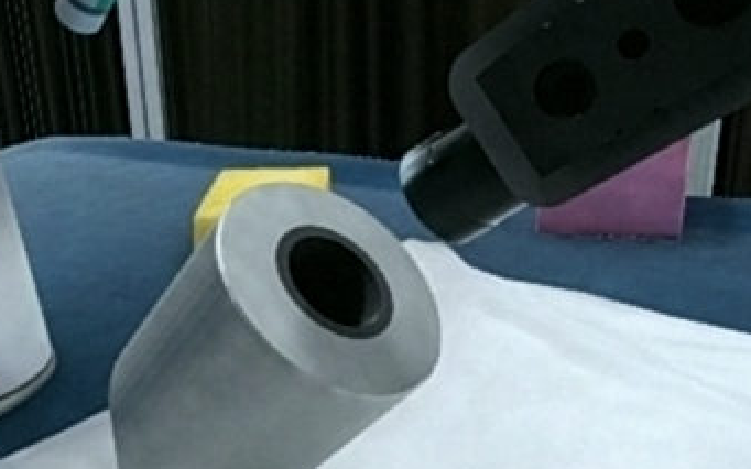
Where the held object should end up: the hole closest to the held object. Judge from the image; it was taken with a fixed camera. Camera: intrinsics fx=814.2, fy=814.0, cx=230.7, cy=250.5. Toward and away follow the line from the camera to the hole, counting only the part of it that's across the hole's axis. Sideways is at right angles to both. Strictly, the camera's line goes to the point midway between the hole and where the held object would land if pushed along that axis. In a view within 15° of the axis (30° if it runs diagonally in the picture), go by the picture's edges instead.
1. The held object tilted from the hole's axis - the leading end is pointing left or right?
Left
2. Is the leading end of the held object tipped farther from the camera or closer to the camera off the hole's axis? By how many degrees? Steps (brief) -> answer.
If it were straight, the held object would be seen about 60° from end-on
It's seen about 59° from end-on
Its tail end leans 60 - 59 = 1° closer to the camera, so its leading end points farther from the camera
=> 1° farther
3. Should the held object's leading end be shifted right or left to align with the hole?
Left
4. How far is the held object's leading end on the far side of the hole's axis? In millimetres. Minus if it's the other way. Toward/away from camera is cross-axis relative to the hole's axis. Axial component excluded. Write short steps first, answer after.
Leading end at [436, 197], hole at [335, 279]
Gap along the axis ≈ 25.5 mm
Pushed straight in, it lands at [344, 291]
Its miss has a component of 1.9 px closer to the camera
Scale that way ≈ 3.62 px/mm
Offset = 1.9 / 3.62 = 0.5 mm
=> -0.5
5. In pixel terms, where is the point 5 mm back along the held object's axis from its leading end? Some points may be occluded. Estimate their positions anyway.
[461, 181]
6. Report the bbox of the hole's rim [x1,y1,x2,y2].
[287, 235, 382, 327]
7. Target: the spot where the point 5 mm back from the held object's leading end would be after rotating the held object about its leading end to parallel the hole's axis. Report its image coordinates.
[457, 176]
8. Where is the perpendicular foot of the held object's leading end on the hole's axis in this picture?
[425, 185]
